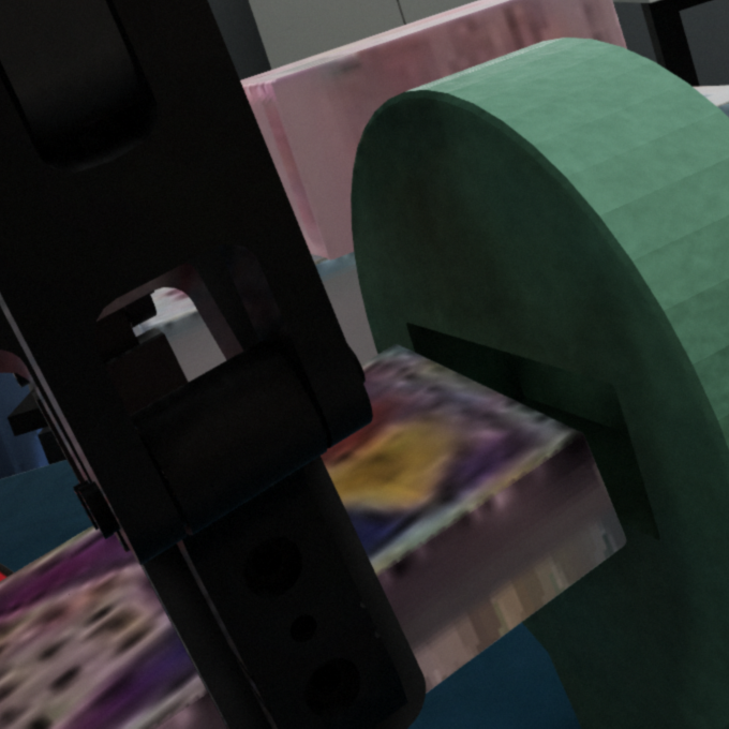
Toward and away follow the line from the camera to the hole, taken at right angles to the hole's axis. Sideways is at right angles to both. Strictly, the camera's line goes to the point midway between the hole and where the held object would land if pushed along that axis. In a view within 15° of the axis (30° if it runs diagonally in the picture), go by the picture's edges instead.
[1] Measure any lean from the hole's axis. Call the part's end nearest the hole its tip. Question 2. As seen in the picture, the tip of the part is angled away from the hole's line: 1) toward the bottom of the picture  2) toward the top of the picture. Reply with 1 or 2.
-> 2
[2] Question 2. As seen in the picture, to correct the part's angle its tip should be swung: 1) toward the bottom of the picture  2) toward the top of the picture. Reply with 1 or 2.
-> 1
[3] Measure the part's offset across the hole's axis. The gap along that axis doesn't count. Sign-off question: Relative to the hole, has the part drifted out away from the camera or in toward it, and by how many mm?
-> In toward the camera, 2.5 mm
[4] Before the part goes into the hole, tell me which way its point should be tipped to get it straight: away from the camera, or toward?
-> Away
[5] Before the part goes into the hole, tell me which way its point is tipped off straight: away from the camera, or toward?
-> Toward
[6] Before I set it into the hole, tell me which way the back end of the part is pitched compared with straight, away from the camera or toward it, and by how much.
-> Away from the camera by 3°
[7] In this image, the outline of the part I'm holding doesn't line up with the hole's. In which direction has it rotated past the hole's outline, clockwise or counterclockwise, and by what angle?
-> Clockwise, 3°.
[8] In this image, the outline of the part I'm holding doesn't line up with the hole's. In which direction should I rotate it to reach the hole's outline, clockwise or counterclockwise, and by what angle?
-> Counterclockwise, 3°.
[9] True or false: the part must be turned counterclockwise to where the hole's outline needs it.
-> True
